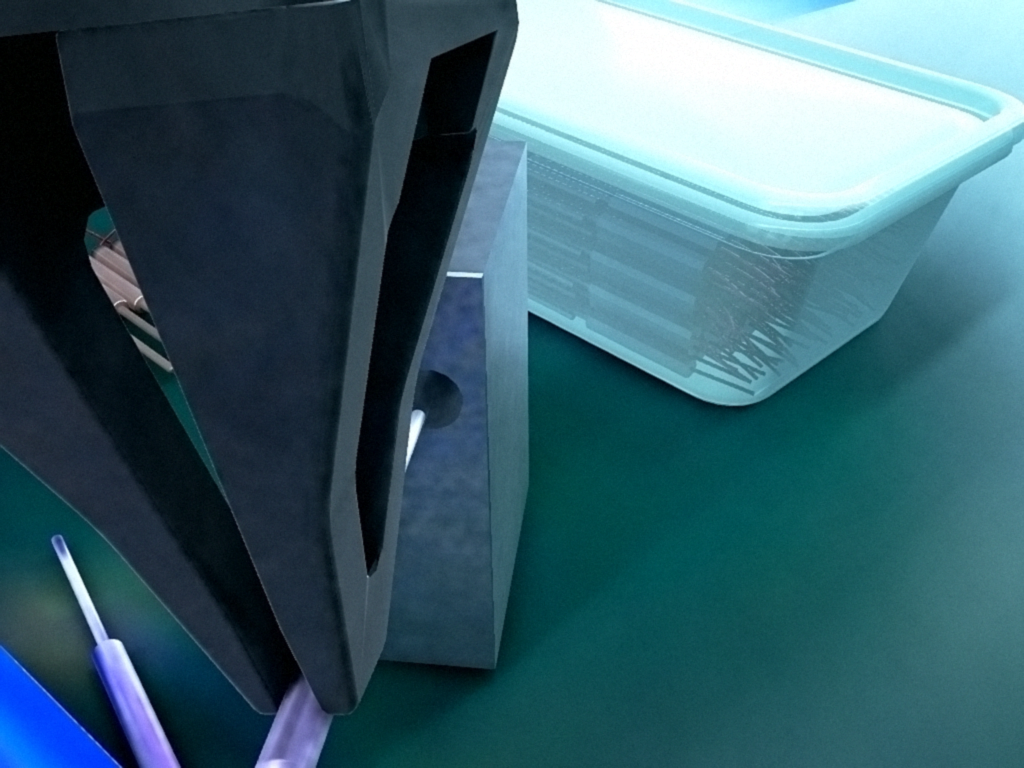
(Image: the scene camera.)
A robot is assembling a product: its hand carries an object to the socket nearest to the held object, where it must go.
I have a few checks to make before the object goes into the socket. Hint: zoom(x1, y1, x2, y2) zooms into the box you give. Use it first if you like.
zoom(360, 310, 540, 490)
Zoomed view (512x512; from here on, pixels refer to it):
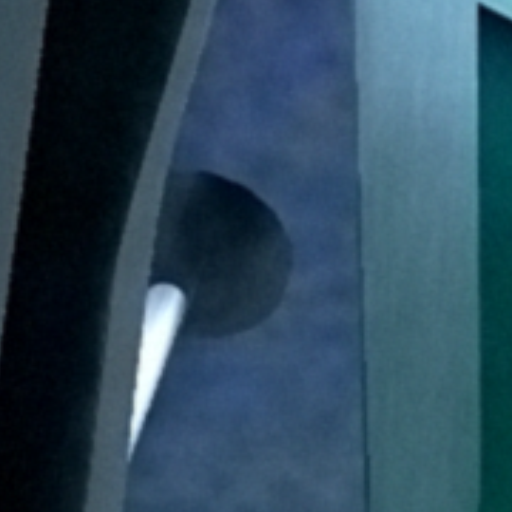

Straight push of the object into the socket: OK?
Yes. It's lined up and straight, so slide it straight in.

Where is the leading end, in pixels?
x=167, y=297

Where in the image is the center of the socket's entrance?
x=194, y=255

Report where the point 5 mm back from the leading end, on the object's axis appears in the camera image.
x=149, y=345

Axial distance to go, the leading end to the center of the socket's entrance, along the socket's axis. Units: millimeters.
7.1 mm

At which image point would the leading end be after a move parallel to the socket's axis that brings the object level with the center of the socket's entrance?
x=190, y=229
